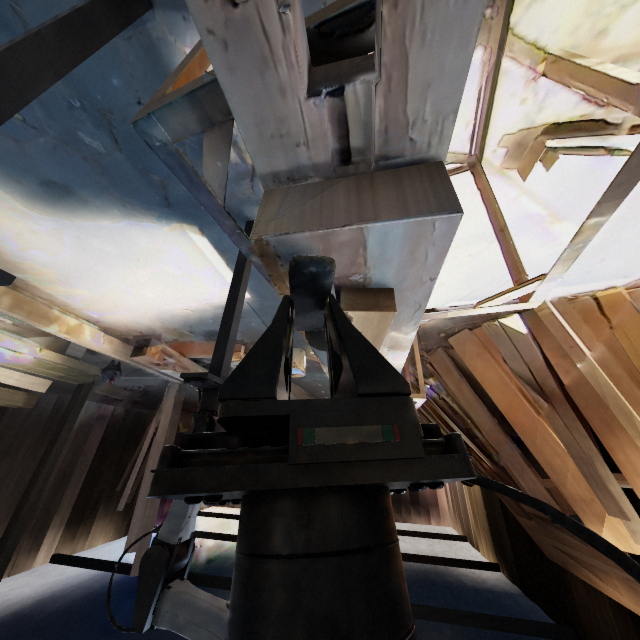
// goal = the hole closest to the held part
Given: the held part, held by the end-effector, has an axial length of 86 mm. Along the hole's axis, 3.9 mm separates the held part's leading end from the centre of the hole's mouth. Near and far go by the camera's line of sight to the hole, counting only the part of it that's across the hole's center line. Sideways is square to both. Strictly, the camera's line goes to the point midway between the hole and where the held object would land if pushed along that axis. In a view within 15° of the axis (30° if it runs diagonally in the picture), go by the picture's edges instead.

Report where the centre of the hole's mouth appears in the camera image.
[327, 328]

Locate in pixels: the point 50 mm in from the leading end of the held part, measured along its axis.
[310, 295]

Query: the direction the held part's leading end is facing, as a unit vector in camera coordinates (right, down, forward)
[-0.07, 0.46, 0.89]

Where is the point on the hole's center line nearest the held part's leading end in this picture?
[326, 326]

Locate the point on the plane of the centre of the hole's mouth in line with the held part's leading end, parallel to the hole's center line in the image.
[309, 332]

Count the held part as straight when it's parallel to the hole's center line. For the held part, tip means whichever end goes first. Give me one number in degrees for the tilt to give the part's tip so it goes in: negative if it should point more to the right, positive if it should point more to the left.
-15°

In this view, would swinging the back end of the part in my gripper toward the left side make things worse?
No

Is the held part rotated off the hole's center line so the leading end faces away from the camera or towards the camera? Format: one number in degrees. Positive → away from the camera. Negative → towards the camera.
8

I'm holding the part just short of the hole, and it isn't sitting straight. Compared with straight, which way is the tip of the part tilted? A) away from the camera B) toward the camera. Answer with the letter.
A
